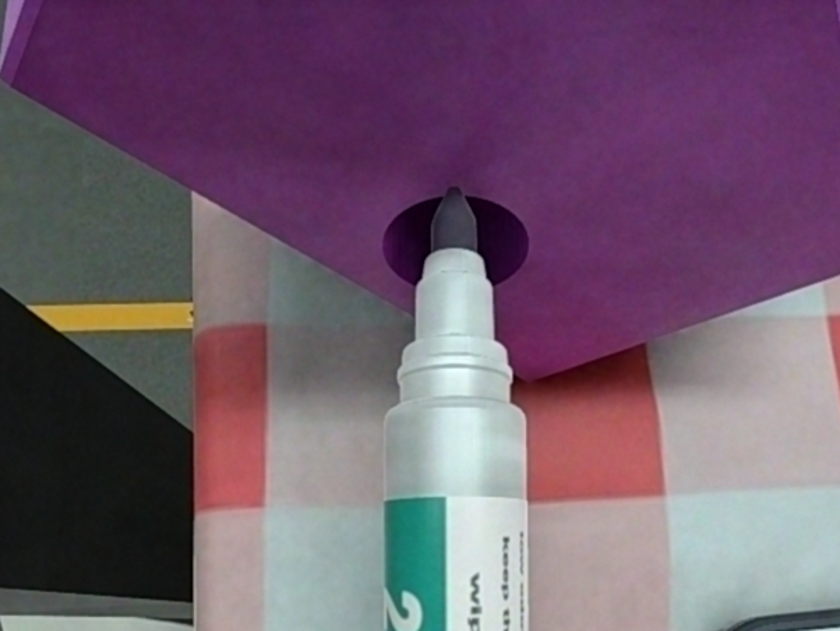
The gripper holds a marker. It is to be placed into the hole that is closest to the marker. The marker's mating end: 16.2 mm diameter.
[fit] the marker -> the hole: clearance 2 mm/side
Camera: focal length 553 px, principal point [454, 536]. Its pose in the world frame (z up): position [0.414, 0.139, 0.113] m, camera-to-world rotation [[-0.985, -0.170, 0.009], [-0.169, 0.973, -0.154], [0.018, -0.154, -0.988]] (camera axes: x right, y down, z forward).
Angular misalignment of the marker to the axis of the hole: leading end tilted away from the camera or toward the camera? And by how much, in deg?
toward, 8°
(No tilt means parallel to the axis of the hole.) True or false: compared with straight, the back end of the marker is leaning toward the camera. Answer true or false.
false
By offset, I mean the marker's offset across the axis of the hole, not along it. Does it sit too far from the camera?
No.
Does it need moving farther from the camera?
Yes.
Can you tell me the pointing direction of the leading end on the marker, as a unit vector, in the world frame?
[0.17, -0.97, 0.14]
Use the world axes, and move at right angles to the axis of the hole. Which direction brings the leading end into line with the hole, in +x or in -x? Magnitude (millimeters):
0 mm
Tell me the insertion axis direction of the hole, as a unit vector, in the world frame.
[0.18, -0.98, 0.00]
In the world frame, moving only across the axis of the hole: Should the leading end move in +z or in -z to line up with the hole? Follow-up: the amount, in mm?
-z, 13 mm
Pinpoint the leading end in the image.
[453, 188]
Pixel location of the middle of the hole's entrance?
[455, 251]
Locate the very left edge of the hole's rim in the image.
[382, 252]
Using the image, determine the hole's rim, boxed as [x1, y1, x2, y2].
[382, 195, 529, 293]
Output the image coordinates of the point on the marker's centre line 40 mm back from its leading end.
[455, 535]
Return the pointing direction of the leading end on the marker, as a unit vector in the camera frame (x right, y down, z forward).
[0.00, -1.00, 0.01]
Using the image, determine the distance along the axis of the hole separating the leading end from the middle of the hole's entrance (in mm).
2 mm
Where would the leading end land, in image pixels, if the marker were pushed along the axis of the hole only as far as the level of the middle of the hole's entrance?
[453, 177]
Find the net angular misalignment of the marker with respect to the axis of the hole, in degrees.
8°
